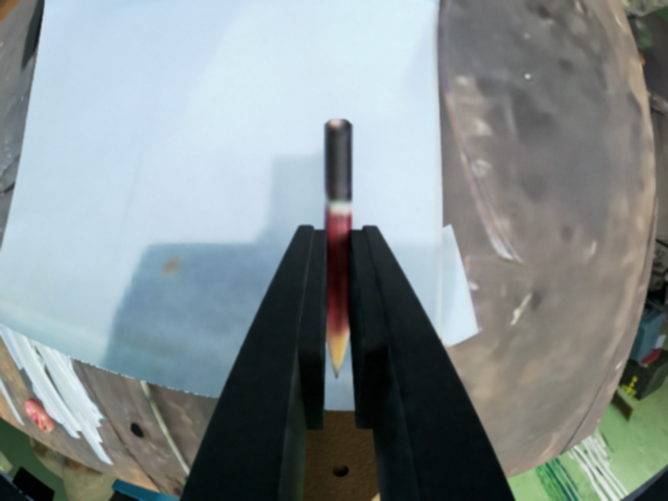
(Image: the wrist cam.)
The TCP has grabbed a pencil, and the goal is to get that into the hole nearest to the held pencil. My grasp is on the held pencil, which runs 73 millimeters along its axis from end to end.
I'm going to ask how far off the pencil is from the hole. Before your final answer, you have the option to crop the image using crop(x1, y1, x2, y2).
crop(240, 191, 550, 501)
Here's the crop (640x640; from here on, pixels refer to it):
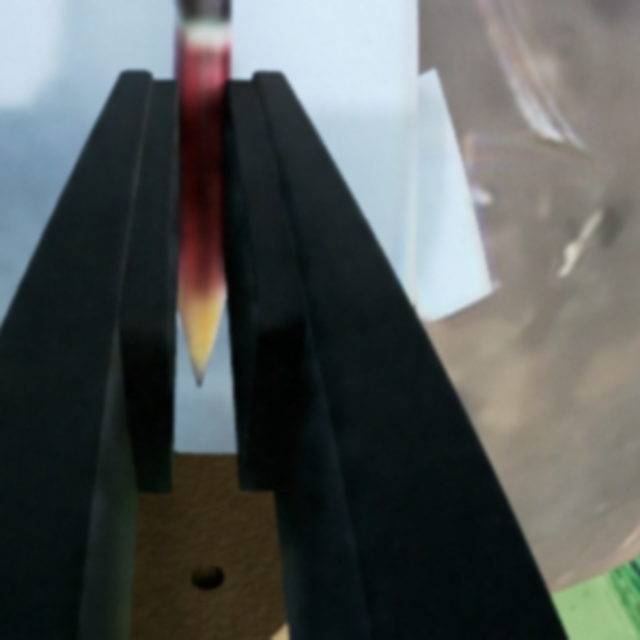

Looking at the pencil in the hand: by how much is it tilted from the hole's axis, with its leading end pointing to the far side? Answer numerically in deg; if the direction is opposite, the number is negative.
0

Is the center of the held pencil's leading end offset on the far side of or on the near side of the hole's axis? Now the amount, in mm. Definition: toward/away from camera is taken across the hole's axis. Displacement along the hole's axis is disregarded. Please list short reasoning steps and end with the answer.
Leading end at (199, 386), hole at (207, 577)
Gap along the axis ≈ 53.8 mm
Pushed straight in, it lands at (218, 584)
Its miss has a component of 7.9 px to the near side
Scale that way ≈ 3.78 px/mm
Offset = 7.9 / 3.78 = 2.1 mm
Answer: near side, 2.1 mm

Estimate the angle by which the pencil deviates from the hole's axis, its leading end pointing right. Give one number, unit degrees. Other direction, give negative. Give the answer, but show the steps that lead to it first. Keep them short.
Leading end at (199, 386)
50 mm back along its center line: (202, 40)
If it were straight, that would be at (169, 42)
The difference has a component of 33.6 px right
At about 8.28 px/mm, that's 33.6 / 8.28 = 4.1 mm
Its tail end leans asin(4.1 / 50) = 5° that way, so its leading end points left
Answer: -5
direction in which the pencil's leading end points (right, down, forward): [-0.01, 0.98, 0.21]
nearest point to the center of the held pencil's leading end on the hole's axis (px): (185, 379)
